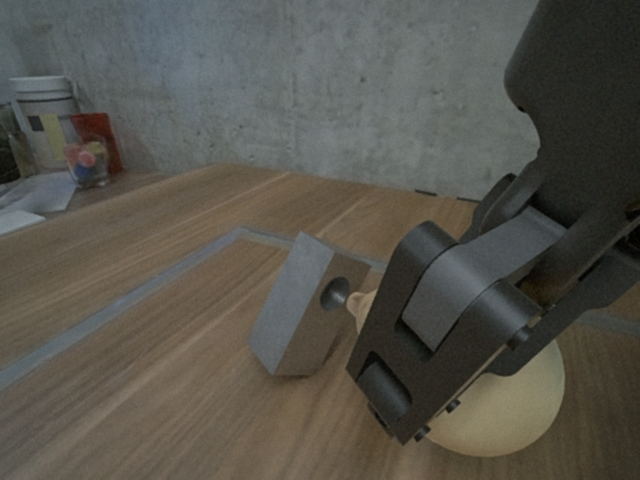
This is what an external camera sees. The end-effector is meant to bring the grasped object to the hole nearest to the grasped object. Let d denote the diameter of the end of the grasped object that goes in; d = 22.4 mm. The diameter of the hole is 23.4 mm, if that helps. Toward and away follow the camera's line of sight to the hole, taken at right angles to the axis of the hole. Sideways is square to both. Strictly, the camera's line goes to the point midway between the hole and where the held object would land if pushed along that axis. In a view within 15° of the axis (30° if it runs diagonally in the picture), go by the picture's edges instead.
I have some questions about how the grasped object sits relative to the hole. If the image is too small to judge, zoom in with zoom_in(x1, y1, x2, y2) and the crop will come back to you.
zoom_in(310, 250, 410, 350)
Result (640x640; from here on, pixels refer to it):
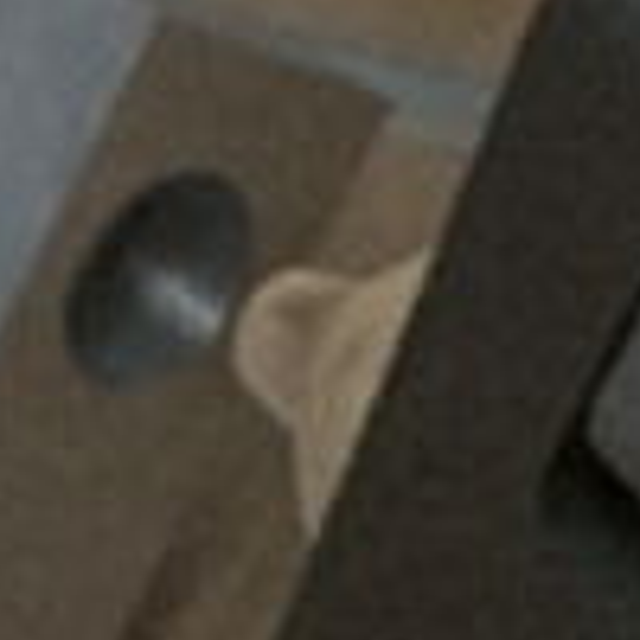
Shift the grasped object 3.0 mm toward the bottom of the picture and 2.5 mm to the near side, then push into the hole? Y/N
No. Swing the grasped object's back end 6.1° toward the bottom of the picture and 7.2° to the far side, pivoting on its leading end. Then make that move, and push it straight in.
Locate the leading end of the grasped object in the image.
[276, 327]
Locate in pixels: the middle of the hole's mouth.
[161, 281]
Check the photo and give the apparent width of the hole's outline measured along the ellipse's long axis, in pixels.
246 px
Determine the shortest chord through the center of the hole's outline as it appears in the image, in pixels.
153 px
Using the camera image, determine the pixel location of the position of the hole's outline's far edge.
[220, 324]
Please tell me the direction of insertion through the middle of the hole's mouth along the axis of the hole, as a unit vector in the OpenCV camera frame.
[-0.60, -0.37, 0.71]
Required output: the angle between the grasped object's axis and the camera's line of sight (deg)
47.8°
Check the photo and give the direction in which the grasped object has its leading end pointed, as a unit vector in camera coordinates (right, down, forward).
[-0.59, -0.22, 0.78]
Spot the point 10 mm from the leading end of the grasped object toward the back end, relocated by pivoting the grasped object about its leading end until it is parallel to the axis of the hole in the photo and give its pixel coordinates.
[351, 382]
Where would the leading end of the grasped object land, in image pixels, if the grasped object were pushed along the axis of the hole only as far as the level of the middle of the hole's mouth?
[192, 265]
